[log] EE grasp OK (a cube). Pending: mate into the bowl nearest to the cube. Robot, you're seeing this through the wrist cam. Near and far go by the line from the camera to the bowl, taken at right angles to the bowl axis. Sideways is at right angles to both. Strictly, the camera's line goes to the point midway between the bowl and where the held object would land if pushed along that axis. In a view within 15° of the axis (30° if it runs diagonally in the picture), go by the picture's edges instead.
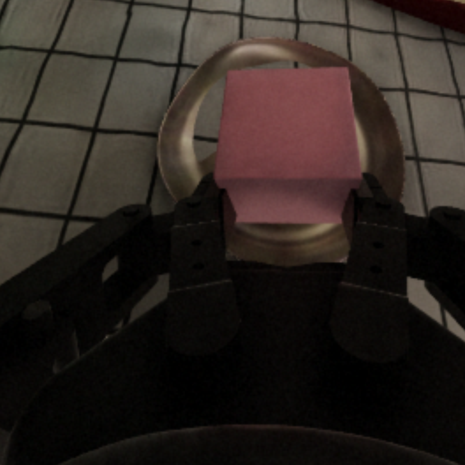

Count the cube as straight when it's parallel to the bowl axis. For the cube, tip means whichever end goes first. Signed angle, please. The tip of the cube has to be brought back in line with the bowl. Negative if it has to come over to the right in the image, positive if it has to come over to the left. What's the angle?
13.9°

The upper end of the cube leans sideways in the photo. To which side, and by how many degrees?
Left, 13.9°

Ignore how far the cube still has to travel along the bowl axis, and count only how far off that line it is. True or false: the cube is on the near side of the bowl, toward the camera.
True
